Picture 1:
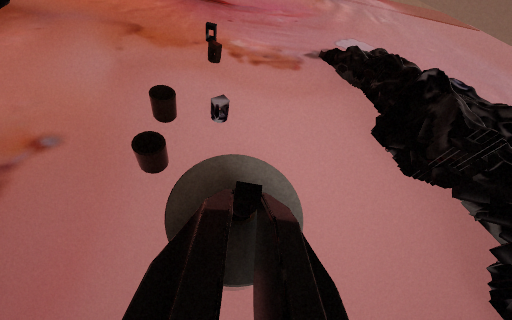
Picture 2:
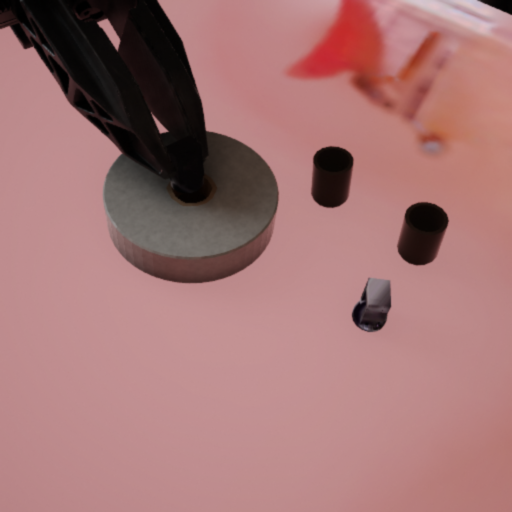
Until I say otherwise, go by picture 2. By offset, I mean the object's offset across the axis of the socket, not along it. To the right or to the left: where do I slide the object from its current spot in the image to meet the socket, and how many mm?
To the right, 1.5 mm
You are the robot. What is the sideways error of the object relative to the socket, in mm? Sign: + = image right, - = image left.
-1.5 mm
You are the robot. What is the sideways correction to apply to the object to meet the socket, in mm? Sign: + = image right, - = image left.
+1.5 mm
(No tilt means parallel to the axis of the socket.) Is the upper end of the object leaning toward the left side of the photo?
Yes
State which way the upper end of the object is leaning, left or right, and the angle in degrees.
Left, 5.2 degrees
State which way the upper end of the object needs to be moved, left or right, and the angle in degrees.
Right, 5.2 degrees
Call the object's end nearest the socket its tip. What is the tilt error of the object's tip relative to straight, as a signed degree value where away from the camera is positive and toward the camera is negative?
-6.4°
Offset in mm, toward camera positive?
0.8 mm
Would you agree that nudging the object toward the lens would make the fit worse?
Yes
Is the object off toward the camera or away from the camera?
toward the camera
